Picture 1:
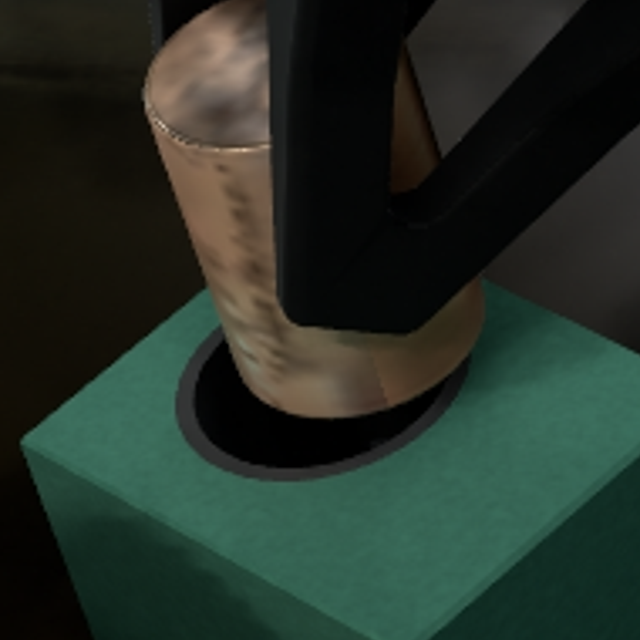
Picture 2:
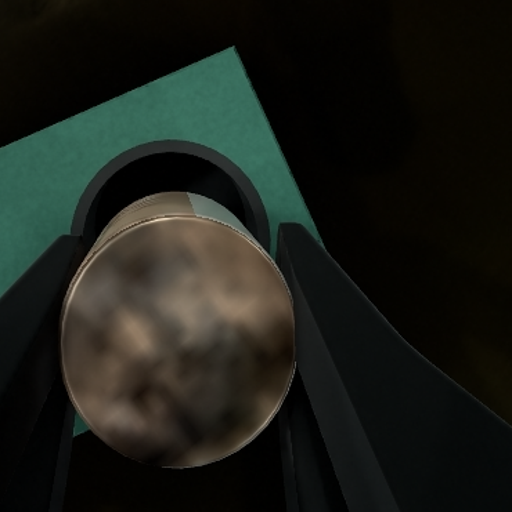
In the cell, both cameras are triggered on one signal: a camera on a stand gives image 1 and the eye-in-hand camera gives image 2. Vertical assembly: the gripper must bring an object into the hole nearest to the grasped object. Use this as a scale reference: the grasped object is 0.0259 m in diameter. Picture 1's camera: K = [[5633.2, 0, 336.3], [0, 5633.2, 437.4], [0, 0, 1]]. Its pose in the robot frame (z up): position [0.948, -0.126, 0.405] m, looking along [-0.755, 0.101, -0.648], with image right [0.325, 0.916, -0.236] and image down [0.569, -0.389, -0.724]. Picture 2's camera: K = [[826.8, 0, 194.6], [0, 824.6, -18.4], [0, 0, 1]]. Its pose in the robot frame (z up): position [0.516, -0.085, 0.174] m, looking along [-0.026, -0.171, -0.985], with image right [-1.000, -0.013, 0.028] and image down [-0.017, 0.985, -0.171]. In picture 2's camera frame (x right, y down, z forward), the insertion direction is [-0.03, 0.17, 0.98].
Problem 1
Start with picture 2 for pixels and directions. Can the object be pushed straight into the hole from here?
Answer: No. Move the object 0.7 mm to the left and 5.3 mm toward the top of the picture. Then guide it straight in.
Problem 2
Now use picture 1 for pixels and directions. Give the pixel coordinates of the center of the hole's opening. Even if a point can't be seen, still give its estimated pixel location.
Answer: (322, 375)
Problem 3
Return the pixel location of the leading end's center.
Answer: (362, 333)
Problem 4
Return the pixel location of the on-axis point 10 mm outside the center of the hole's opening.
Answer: (298, 302)
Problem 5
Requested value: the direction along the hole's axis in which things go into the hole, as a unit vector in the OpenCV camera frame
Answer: [0.24, 0.72, 0.65]
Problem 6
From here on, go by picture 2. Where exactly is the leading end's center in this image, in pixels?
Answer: (174, 280)
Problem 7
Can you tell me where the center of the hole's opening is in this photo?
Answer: (170, 241)
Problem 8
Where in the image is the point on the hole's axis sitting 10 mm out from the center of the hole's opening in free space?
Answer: (170, 251)
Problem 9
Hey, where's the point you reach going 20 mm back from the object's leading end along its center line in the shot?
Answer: (176, 308)
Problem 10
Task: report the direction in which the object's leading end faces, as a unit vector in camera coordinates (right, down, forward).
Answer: [-0.04, 0.18, 0.98]
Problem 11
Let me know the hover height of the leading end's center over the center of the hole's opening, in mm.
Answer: 2.4
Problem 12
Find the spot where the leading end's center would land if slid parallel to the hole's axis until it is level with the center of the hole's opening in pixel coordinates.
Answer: (174, 277)
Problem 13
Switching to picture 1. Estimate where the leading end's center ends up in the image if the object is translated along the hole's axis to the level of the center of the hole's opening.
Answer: (367, 351)
